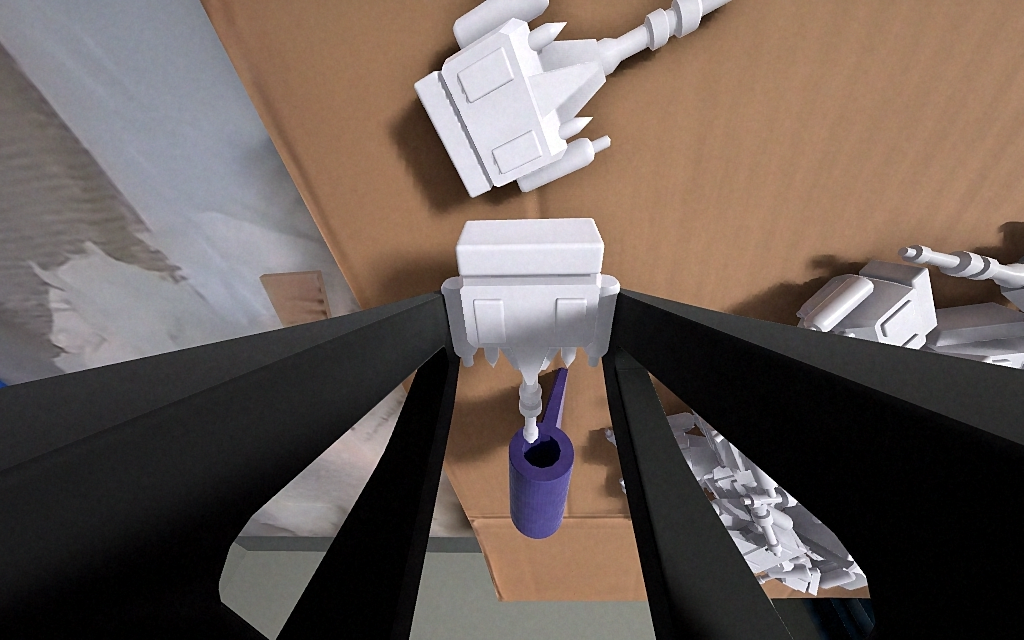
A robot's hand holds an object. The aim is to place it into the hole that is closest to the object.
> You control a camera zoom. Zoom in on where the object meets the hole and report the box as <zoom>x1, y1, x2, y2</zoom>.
<zoom>470, 380, 590, 500</zoom>
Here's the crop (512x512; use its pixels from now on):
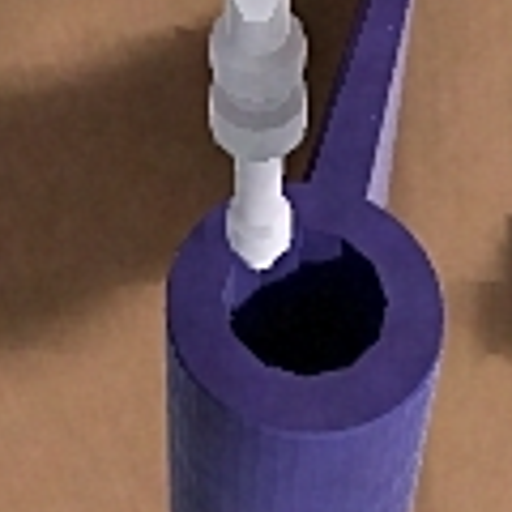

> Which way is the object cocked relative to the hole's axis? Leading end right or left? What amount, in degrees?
Right, 2 deg

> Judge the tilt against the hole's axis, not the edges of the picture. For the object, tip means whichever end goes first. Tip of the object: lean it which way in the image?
Left

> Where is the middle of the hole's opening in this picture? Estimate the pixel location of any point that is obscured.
(304, 298)

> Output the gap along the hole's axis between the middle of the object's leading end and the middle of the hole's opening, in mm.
4.3 mm

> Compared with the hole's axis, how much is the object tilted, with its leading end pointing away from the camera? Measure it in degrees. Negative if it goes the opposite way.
0

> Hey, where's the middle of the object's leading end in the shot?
(259, 255)

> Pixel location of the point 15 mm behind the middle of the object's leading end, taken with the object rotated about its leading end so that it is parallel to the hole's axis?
(265, 118)

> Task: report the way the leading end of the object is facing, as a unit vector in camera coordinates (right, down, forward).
[0.04, 0.80, 0.60]

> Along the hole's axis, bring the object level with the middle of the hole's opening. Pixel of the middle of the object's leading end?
(257, 290)

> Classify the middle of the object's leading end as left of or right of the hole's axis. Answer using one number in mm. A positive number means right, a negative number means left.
-3.4

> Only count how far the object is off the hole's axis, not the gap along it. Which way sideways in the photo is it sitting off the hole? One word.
left

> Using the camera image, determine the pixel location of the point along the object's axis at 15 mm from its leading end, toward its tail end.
(258, 117)
